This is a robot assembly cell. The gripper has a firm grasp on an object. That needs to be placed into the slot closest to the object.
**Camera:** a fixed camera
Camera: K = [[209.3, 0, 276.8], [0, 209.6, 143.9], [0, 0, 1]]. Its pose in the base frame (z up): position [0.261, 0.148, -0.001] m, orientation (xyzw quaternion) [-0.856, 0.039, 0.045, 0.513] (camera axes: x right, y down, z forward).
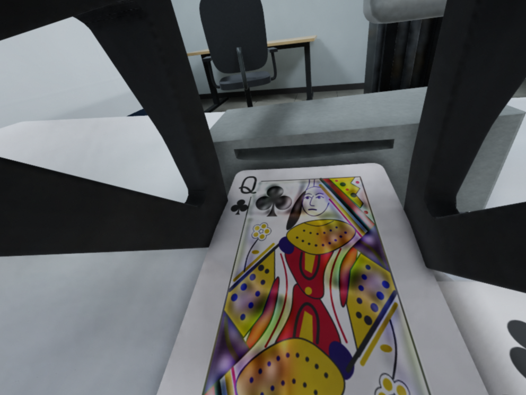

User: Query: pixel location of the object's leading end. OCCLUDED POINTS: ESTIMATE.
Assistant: (305, 167)
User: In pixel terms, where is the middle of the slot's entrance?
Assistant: (310, 151)
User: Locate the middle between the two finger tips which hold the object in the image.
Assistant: (307, 230)
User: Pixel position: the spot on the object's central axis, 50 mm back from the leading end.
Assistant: (310, 343)
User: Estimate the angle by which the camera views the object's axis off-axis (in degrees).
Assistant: 41.7°
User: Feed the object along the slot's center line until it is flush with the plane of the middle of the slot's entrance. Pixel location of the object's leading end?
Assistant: (305, 162)
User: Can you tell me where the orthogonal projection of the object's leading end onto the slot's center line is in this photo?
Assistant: (310, 156)
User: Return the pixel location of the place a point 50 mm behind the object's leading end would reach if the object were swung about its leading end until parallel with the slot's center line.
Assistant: (312, 331)
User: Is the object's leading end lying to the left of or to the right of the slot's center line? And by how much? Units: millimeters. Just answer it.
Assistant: Left, 2.4 mm
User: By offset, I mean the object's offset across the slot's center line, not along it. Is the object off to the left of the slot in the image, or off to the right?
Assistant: It's off to the left.
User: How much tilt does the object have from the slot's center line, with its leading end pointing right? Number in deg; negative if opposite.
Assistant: +0.8
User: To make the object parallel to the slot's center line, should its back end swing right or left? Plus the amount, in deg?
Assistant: Right, 0.8°
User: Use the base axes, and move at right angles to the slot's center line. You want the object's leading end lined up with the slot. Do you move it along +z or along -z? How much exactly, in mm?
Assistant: +z, 4.8 mm
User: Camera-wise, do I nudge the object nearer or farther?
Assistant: nearer
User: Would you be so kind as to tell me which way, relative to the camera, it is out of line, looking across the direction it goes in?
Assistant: Away from the camera
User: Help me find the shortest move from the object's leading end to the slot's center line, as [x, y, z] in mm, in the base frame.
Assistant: [2.3, -0.3, 4.8]
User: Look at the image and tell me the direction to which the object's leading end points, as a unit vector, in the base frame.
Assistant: [0.12, 0.99, 0.12]
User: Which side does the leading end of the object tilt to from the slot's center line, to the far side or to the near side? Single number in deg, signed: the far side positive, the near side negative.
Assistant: -6.9
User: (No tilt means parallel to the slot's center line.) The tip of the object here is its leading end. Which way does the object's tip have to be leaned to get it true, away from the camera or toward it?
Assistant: Away
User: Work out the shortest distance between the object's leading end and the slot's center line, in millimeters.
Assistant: 5.4 mm
